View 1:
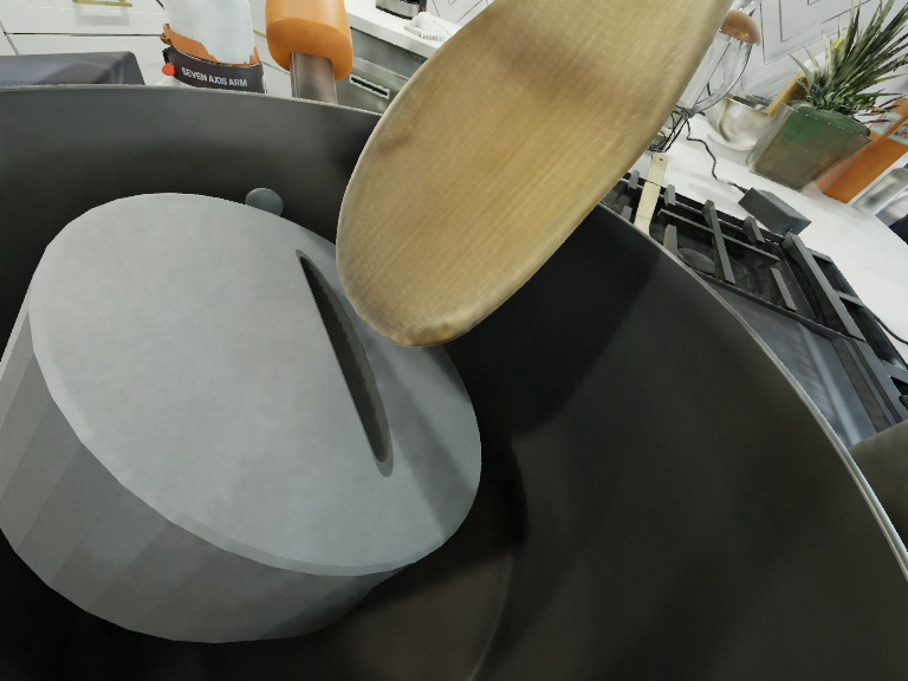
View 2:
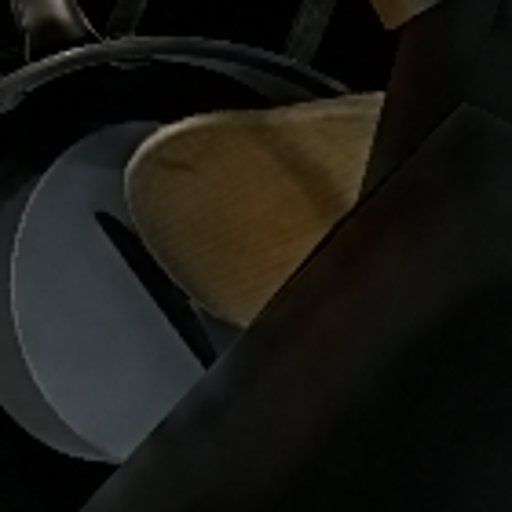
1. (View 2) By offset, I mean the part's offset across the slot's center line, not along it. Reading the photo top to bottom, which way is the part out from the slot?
Toward the top
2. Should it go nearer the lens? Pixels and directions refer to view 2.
No
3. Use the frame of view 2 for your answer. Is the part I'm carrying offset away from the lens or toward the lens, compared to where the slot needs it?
It's offset toward the lens.
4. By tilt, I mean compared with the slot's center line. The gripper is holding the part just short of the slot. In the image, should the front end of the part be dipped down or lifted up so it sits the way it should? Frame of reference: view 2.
up
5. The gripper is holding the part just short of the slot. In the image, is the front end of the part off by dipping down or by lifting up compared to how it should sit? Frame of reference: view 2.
down
